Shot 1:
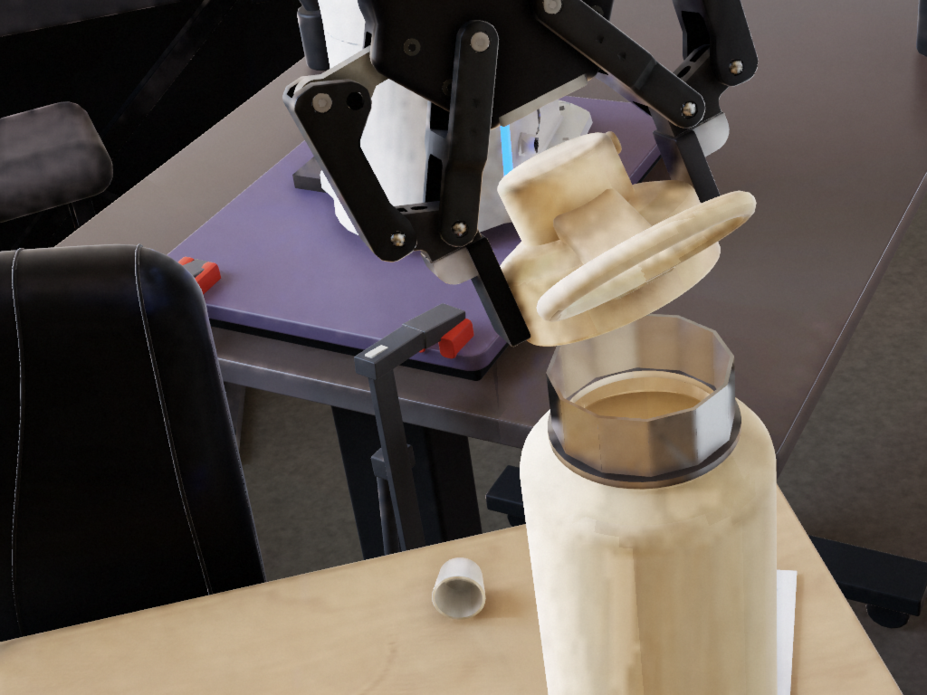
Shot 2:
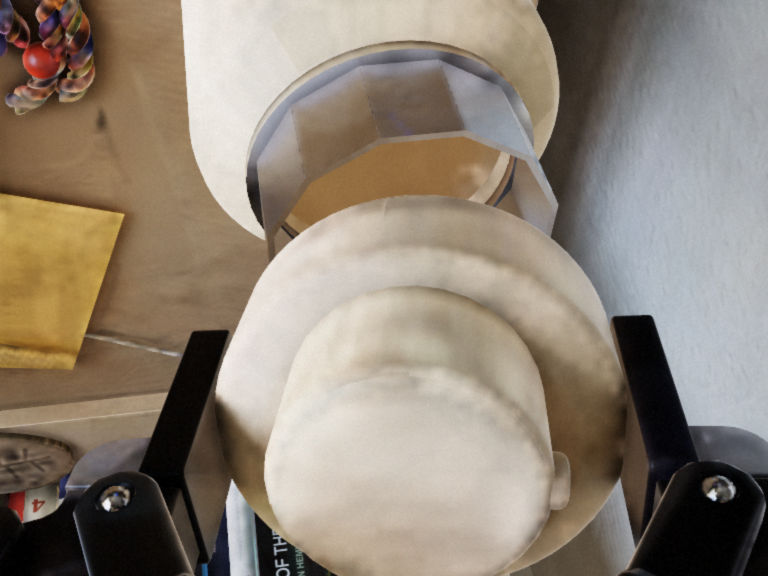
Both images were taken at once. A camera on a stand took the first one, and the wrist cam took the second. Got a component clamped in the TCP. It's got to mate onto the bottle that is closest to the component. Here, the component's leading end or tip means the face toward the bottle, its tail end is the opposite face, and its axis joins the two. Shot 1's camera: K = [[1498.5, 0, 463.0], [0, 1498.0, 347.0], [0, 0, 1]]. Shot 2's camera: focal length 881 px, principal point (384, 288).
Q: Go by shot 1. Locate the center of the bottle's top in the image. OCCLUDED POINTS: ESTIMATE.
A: (639, 365)

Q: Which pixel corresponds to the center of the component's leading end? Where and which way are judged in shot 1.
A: (621, 293)

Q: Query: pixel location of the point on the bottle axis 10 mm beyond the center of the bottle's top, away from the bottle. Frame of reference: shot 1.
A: (637, 340)

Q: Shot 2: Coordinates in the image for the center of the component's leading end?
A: (423, 362)

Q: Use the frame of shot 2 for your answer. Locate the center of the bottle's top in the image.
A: (413, 247)

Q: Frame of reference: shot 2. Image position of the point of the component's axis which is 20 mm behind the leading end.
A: (419, 427)

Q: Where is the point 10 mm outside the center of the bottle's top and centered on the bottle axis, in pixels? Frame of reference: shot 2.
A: (422, 282)

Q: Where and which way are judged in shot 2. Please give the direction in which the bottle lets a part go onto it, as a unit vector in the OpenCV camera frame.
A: [-0.19, -0.74, 0.65]

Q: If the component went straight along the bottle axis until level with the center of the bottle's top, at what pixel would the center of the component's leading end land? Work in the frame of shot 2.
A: (393, 250)

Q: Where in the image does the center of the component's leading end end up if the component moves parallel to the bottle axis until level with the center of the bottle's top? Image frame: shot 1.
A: (627, 368)

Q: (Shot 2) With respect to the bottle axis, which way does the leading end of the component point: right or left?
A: right

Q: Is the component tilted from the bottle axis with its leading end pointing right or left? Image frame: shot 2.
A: right

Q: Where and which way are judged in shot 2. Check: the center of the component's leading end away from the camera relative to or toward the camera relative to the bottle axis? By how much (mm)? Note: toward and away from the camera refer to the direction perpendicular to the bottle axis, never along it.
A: 0.9 mm toward

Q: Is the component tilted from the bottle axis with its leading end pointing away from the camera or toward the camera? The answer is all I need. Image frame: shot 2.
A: away

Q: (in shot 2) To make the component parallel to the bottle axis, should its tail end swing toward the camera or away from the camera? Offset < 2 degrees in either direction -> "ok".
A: away

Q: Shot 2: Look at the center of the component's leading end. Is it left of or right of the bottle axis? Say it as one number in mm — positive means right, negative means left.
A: -4.2

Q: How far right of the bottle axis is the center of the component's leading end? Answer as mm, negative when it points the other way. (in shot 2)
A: -4.2

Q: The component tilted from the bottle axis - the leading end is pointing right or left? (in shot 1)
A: right

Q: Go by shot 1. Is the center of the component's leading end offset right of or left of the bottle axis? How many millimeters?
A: 4.1 mm left

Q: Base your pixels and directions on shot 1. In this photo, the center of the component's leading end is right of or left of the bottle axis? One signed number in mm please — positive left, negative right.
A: 4.1
